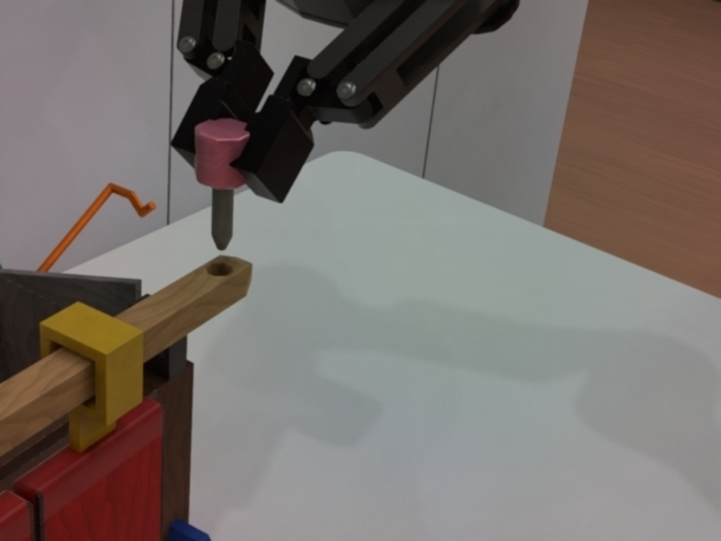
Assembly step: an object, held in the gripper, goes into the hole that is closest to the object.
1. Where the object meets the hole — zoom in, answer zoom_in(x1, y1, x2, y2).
zoom_in(120, 110, 330, 320)
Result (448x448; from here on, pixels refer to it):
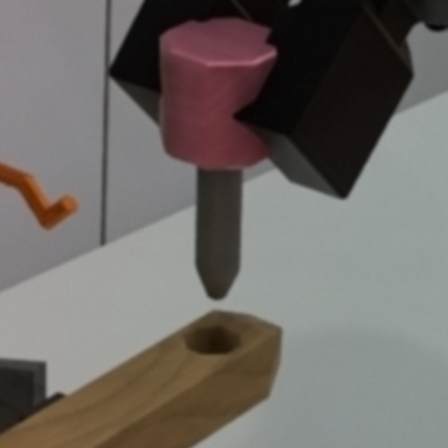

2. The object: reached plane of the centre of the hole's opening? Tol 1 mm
no

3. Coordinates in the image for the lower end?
[216, 297]

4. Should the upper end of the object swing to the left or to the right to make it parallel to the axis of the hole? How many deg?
1 degree right

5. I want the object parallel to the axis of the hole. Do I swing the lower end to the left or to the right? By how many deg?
1 degree left

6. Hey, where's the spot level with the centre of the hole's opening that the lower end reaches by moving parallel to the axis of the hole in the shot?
[215, 331]

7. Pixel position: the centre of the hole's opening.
[210, 341]

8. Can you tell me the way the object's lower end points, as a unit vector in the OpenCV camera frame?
[-0.08, 0.87, 0.48]

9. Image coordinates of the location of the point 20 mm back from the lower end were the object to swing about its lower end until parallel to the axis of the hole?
[223, 141]

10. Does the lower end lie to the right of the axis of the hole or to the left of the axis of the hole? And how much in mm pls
0.4 mm right

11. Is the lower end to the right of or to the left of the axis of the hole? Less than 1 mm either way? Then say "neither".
neither

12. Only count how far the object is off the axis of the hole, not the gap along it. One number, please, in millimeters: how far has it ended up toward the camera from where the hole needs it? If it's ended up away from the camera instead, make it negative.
-2.3 mm

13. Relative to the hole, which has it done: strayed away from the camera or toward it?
away

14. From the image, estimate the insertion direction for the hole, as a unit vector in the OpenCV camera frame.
[-0.10, 0.86, 0.50]

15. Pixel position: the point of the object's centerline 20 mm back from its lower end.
[220, 139]
